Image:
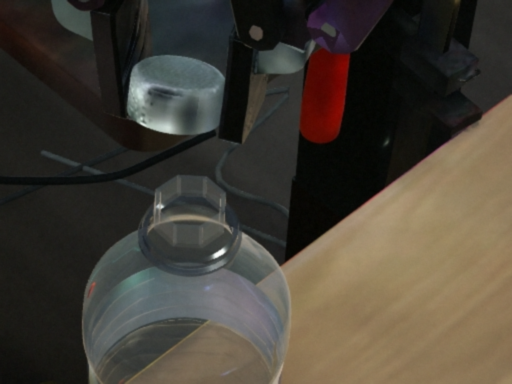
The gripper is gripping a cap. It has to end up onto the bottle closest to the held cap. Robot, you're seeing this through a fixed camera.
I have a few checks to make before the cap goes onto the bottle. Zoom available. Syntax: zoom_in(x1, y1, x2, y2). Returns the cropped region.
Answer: zoom_in(30, 20, 320, 310)
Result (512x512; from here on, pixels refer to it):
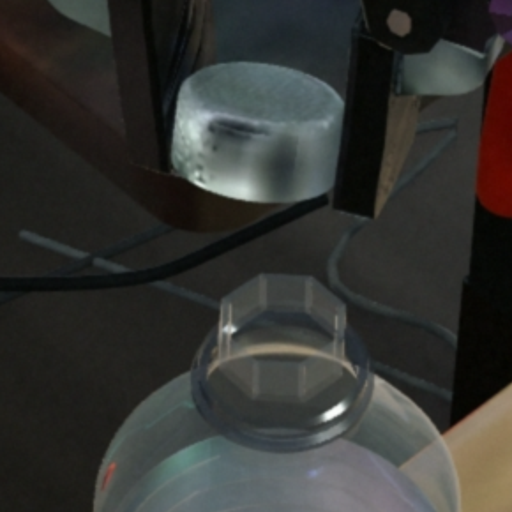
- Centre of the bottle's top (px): (282, 320)
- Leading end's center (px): (254, 164)
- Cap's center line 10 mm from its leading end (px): (262, 103)
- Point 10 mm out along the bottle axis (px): (282, 278)
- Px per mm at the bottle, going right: 6.3
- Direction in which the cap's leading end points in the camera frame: [-0.14, 0.88, 0.46]
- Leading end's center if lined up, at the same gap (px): (283, 183)
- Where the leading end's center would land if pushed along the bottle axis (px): (255, 301)

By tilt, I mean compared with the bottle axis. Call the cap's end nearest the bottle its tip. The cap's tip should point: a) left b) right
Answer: b

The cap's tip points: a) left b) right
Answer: a

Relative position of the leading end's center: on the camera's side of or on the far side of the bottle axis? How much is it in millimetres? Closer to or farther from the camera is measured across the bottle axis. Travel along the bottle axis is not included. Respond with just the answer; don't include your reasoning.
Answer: Far side, 4.0 mm

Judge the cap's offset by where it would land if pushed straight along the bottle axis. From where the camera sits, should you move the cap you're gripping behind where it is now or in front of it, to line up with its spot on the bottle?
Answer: In front

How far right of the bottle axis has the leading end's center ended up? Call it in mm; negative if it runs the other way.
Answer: -4.4

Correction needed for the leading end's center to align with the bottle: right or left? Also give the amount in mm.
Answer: Right, 4.4 mm

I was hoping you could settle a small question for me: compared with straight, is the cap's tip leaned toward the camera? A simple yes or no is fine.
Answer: Yes

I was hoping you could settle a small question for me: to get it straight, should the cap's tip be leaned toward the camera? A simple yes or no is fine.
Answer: No
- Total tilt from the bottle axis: 22°
